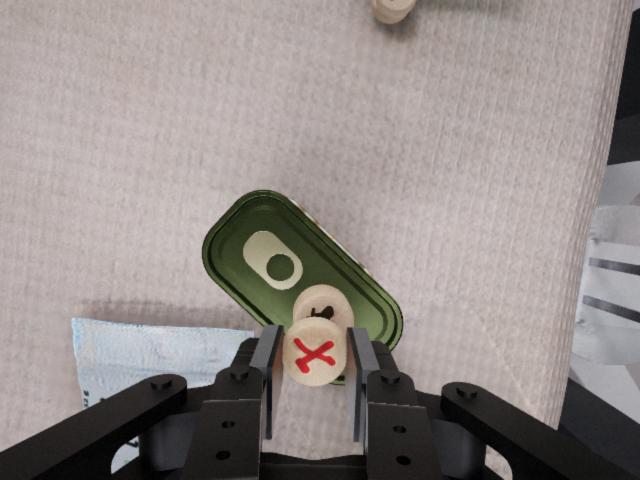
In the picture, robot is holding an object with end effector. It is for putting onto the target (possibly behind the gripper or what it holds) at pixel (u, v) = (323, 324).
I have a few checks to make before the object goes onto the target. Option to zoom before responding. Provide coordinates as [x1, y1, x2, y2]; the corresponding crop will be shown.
[220, 250, 370, 400]
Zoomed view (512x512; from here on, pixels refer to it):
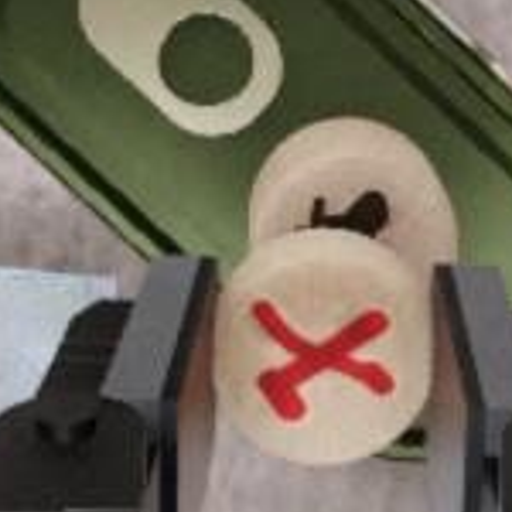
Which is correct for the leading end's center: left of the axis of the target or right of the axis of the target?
left
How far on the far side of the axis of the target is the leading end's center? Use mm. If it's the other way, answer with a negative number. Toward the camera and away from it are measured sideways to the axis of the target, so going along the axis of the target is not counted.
6
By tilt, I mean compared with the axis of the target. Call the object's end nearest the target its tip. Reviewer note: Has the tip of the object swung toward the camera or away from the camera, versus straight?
The tip has swung 4.5° toward the camera.
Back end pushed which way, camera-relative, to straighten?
Toward the camera.
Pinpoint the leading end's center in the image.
x=323, y=326
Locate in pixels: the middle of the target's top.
x=353, y=252
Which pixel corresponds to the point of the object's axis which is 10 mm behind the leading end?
x=322, y=363
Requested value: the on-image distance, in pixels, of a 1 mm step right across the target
8.6
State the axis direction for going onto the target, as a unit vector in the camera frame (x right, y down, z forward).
[-0.01, -0.07, 1.00]
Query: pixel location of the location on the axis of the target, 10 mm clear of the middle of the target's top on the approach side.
x=355, y=276
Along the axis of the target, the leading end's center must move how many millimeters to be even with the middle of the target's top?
Can't tell exactly from nearly end-on: roughly 0 to 18 mm. A look from the side would help.
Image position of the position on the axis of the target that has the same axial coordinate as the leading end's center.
x=355, y=270
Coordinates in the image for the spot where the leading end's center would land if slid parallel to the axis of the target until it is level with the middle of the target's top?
x=323, y=305
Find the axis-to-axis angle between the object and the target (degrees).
4.6°
